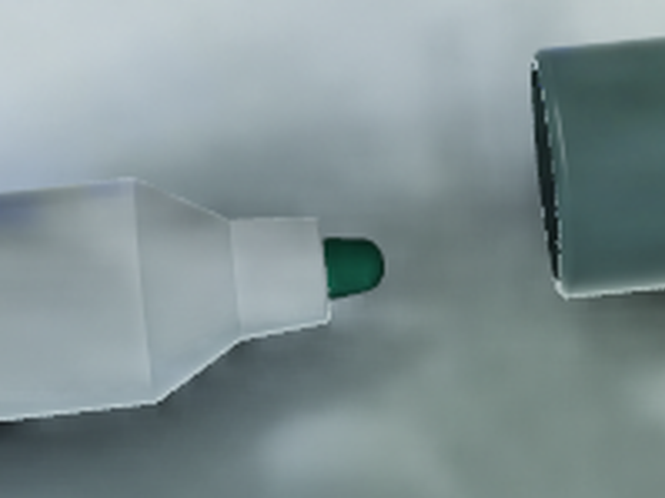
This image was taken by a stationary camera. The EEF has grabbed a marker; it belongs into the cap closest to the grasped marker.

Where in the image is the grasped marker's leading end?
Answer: (383, 262)

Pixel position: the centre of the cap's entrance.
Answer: (545, 173)

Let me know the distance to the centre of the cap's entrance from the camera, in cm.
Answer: 17.6 cm

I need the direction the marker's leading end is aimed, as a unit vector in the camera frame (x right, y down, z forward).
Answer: [0.99, -0.10, 0.06]

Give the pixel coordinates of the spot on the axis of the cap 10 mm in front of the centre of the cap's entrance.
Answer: (400, 188)

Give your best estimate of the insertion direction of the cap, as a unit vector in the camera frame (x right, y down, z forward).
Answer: [0.99, -0.10, 0.00]

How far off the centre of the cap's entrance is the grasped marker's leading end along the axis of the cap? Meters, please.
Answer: 0.0117 m

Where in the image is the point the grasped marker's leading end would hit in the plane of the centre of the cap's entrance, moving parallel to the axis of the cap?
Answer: (556, 245)

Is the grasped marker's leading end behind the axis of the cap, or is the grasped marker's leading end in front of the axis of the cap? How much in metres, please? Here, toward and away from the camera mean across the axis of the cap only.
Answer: Unclear from this view: probably between 0.0060 m in front and 0.0080 m behind. I'd look again from closer, or from another side.

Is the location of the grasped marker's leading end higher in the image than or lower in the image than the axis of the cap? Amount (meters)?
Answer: Lower, 0.0049 m

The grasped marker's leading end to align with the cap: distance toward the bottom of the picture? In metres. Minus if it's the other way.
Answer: -0.0049

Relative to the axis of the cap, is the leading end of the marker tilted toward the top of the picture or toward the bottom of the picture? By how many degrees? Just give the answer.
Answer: 0°

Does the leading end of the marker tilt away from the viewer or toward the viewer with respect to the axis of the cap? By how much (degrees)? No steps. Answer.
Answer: Away, 3°

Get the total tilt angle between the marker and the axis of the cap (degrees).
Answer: 3°
